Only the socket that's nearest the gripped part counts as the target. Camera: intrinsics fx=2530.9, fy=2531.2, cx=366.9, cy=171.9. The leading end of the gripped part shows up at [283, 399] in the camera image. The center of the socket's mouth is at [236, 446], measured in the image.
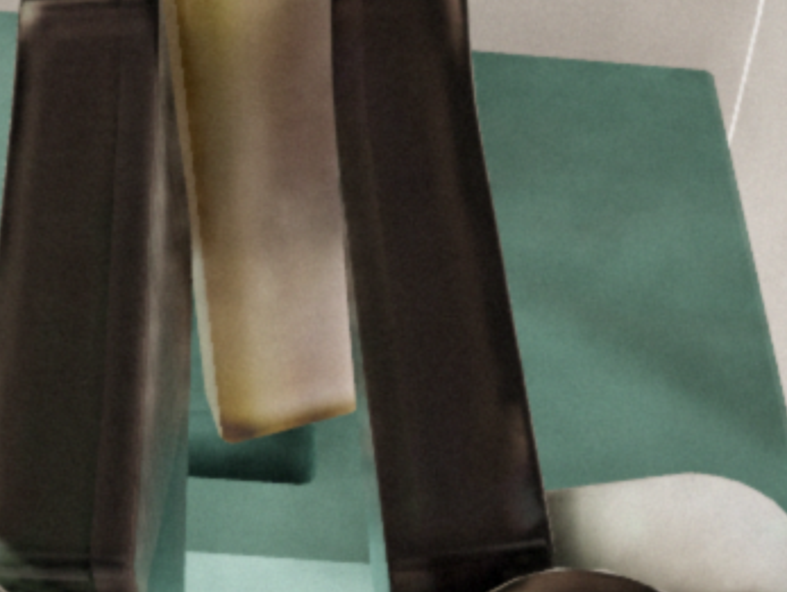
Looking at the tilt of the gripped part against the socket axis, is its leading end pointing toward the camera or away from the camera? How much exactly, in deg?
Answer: 14° away
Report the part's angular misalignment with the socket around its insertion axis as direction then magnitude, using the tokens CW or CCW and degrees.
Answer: CCW 17
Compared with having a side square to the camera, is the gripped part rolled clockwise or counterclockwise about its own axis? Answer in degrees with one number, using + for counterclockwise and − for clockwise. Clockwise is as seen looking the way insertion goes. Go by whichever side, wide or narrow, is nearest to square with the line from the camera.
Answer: 12
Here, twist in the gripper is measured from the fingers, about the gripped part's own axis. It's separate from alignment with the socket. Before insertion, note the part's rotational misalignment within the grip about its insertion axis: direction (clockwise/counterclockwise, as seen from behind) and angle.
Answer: Counterclockwise, 15°
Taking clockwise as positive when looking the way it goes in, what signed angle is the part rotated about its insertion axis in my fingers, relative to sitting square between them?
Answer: -15°
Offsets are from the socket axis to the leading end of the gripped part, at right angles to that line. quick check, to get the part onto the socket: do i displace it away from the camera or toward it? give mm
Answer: away from the camera, 2.6 mm
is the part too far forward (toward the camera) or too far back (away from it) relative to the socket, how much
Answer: too far forward, 2.6 mm
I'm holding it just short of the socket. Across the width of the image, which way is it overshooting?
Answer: To the right.
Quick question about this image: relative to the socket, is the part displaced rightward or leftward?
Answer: It's displaced rightward.
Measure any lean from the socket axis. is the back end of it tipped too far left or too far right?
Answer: left
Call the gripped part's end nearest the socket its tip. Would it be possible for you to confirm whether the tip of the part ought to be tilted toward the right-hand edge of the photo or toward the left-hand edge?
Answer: It ought to be tilted toward the left-hand edge.
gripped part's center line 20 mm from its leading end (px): [268, 194]
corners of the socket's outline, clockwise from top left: [157, 407], [316, 419], [316, 485], [152, 474]
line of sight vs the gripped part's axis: 35°
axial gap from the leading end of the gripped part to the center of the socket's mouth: 6.7 mm
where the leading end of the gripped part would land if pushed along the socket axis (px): [273, 479]
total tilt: 16°
